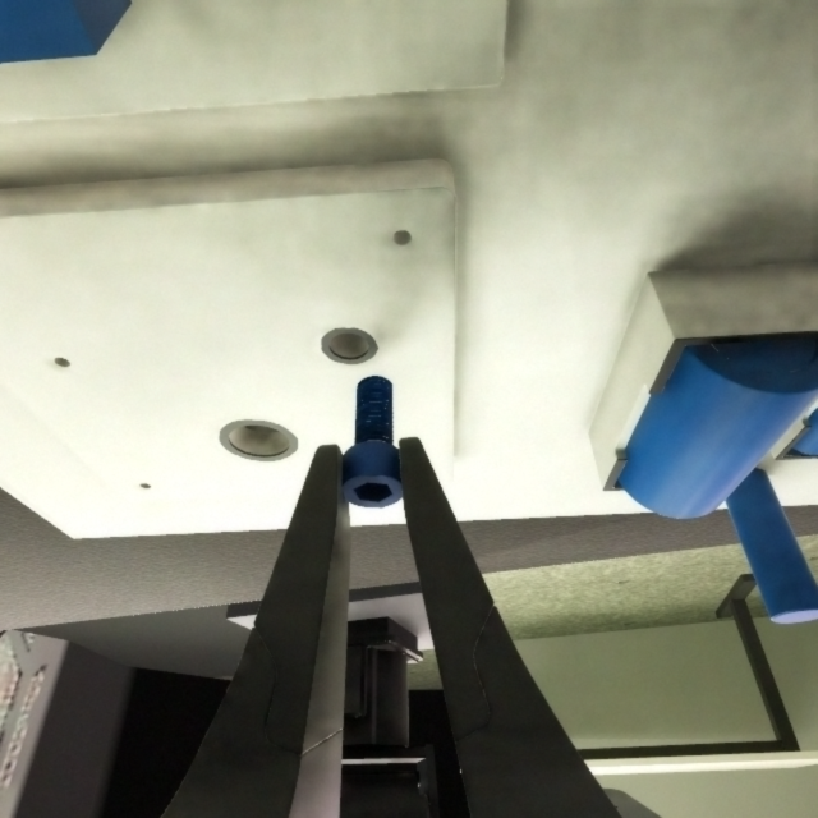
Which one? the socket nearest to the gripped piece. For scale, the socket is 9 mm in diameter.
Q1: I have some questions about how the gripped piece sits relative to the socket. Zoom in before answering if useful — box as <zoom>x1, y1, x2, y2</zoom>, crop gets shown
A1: <zoom>260, 290, 470, 500</zoom>
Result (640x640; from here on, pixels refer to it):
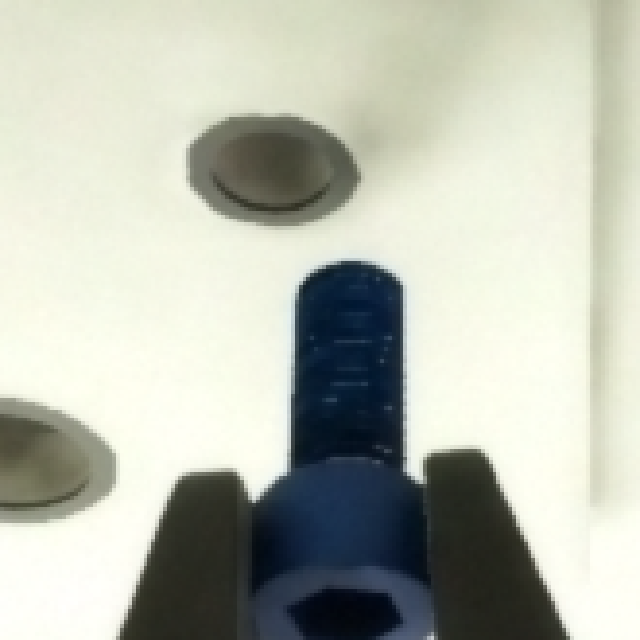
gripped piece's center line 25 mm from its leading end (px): [345, 577]
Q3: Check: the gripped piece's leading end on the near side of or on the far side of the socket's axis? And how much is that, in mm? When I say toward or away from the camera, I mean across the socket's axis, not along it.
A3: far side, 3.3 mm
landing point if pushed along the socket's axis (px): [351, 205]
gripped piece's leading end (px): [350, 294]
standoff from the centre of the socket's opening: 8.7 mm
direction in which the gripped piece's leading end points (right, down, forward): [-0.03, -0.76, 0.65]
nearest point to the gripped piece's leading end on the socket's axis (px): [267, 262]
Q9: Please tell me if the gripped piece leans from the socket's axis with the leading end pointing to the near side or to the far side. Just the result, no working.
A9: far side
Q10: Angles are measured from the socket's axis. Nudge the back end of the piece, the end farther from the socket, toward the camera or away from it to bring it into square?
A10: Away from it
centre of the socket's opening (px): [271, 173]
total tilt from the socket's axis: 5°
